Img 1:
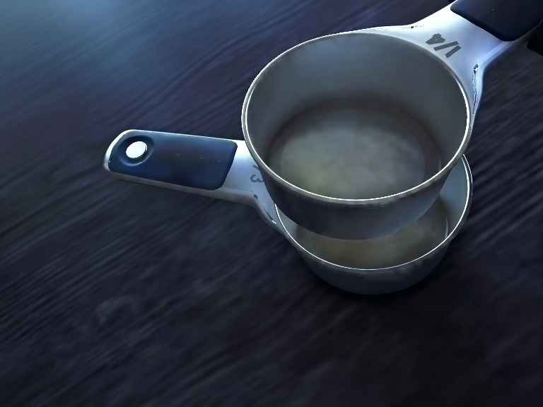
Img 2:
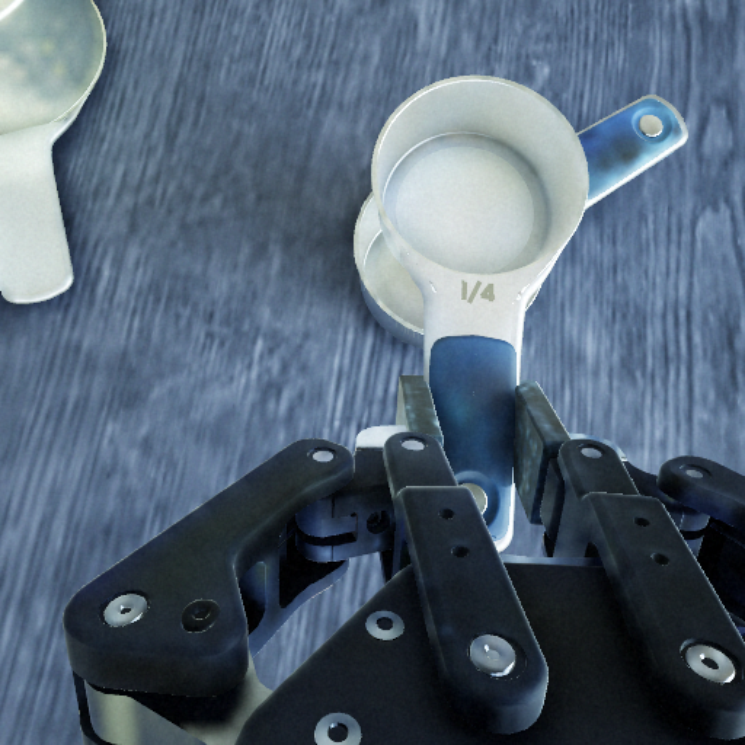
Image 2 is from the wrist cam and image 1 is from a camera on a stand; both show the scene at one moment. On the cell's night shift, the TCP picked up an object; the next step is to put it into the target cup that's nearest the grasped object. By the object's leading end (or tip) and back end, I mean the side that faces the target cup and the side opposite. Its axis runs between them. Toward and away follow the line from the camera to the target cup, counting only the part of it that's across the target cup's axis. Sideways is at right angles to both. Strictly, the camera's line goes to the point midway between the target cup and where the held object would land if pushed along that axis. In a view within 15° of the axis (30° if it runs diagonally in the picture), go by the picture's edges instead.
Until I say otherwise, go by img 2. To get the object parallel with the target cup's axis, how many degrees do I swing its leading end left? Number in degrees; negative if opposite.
1

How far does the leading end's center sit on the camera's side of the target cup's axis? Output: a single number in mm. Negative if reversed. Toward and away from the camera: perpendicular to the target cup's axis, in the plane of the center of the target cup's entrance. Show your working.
Img 2: leading end at [464, 211], target cup at [451, 246]
Img 1: leading end at [351, 163], target cup at [367, 181]
Let g be the gap along the axis, d the offset away from img 2's camera, and s the offset to the right in img 2
s ≈ -1.2 mm
In img 2 it looks 11.2 mm out along the axis: 0.46 g + 0.89 d + 0.01 s = 11.2
In img 1 it looks 6.0 mm out along the axis: 0.56 g - 0.24 d + 0.79 s = 6.0
Solving: g = 14.6 mm, d = 5.1 mm
Answer: -5.1

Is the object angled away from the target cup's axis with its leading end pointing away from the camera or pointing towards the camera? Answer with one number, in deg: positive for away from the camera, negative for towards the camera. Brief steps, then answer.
Leading end at [464, 211]
20 mm back along its center line: [477, 182]
If it were straight, that would be at [481, 178]
The difference has a component of 5.5 px towards the camera
At about 3.11 px/mm, that's 5.5 / 3.11 = 1.8 mm
Its back end leans asin(1.8 / 20) = 5° that way, so its leading end points away from the camera
Answer: 5

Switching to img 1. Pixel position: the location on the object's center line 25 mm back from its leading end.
[353, 107]

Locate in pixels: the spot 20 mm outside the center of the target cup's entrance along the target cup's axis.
[364, 144]

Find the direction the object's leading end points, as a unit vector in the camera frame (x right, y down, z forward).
[0.11, 0.53, 0.84]

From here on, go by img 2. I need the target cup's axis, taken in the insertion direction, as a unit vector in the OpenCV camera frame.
[-0.09, 0.23, 0.97]

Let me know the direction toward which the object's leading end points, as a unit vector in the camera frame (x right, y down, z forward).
[-0.03, 0.16, 0.99]

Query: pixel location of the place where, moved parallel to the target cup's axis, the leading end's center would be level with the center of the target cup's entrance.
[454, 232]

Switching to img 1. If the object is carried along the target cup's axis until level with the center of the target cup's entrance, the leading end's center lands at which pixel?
[354, 189]
